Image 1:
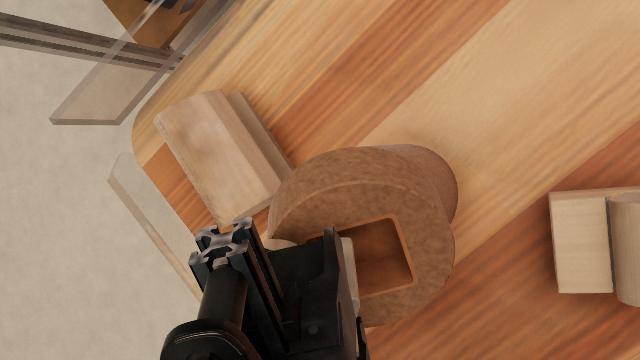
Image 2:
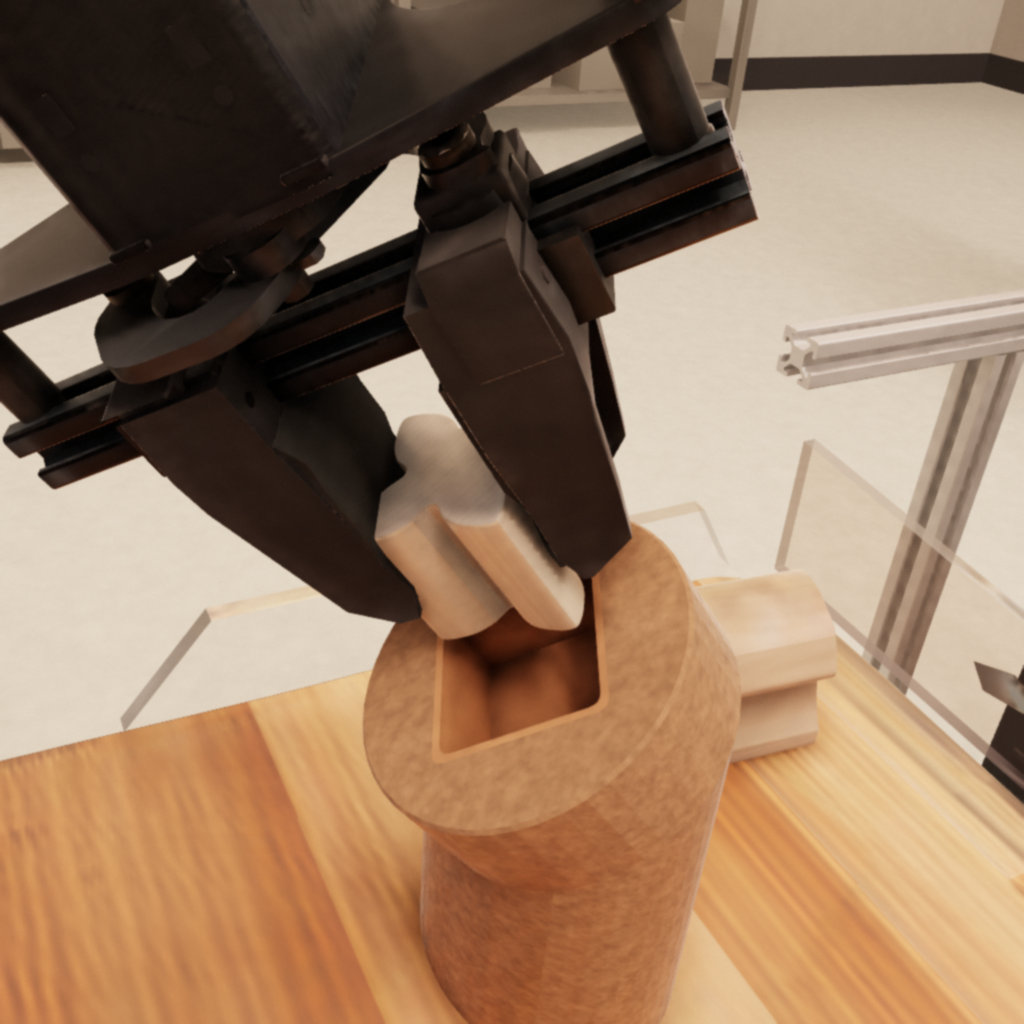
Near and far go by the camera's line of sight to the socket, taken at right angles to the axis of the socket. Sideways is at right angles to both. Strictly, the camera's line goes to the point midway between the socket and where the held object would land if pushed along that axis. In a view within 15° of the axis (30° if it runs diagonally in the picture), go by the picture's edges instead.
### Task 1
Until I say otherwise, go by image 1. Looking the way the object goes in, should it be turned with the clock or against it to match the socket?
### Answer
Against it

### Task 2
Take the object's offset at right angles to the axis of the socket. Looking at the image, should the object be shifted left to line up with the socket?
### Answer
No

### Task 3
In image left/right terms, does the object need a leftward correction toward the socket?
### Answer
No

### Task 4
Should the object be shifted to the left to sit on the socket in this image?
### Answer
No
